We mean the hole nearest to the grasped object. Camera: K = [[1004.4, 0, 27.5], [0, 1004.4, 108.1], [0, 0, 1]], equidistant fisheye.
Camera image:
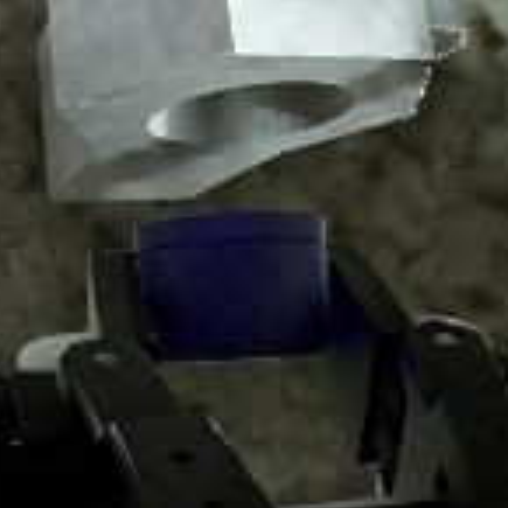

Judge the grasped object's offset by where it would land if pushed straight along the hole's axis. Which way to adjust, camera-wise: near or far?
Near.
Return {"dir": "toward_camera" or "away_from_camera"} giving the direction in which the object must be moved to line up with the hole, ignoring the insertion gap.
{"dir": "toward_camera"}
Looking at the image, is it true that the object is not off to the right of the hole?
Yes
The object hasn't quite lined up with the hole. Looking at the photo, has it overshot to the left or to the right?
It has overshot to the left.
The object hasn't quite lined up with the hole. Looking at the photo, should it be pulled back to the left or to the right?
It should be pulled back to the right.
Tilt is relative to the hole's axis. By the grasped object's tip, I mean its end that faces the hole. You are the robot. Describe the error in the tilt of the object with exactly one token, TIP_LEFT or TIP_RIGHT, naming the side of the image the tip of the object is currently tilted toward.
TIP_RIGHT
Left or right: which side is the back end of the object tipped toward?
Left
